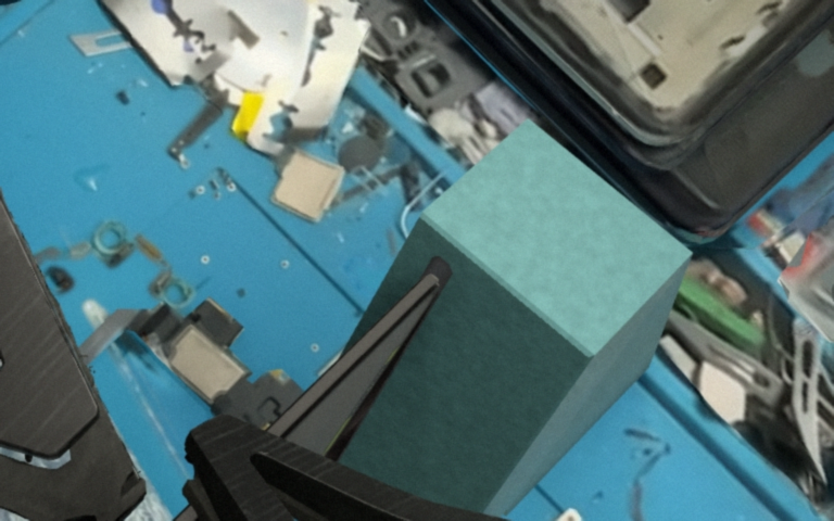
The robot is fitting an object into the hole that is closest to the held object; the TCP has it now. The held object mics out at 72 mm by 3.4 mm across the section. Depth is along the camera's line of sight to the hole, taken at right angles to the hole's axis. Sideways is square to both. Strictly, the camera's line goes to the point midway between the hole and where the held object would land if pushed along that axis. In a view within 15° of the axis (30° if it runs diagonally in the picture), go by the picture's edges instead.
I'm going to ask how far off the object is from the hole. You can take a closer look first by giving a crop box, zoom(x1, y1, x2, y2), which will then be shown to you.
zoom(180, 91, 610, 521)
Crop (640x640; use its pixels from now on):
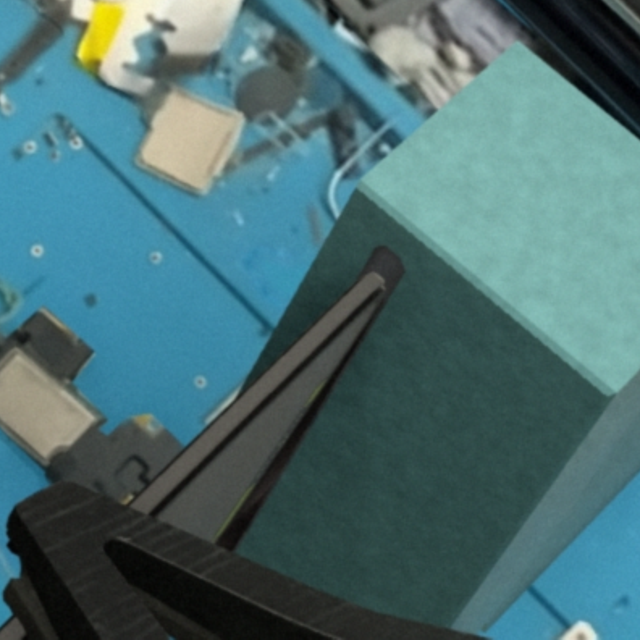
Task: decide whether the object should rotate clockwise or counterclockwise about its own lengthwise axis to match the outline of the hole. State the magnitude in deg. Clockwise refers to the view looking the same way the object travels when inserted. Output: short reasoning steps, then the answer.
Across its leading end, its midline runs from [263, 431] to [283, 446]
Matched to the hole, that would run from [263, 431] to [283, 446]
So it's rolled about 0°
So: 0 degrees
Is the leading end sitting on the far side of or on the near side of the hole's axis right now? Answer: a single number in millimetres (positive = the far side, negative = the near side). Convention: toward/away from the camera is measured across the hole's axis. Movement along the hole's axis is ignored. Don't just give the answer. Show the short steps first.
Leading end at [273, 438], hole at [283, 437]
Gap along the axis ≈ 7.9 mm
Pushed straight in, it lands at [306, 407]
Its miss has a component of 36.7 px to the near side
Scale that way ≈ 4.54 px/mm
Offset = 36.7 / 4.54 = 8.1 mm
So: -8.1
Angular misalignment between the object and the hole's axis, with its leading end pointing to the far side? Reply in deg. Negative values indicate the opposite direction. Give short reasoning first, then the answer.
If it were straight, the object would be seen about 52° from end-on
It's seen about 36° from end-on
Its rear end leans 52 - 36 = 16° to the near side, so its leading end points to the far side
So: 16
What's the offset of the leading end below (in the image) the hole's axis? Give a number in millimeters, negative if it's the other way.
-0.9
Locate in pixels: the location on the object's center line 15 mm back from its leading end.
[226, 486]
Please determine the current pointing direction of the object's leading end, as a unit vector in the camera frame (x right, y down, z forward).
[0.40, -0.38, 0.83]
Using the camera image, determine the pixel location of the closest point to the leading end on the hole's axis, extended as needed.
[251, 468]
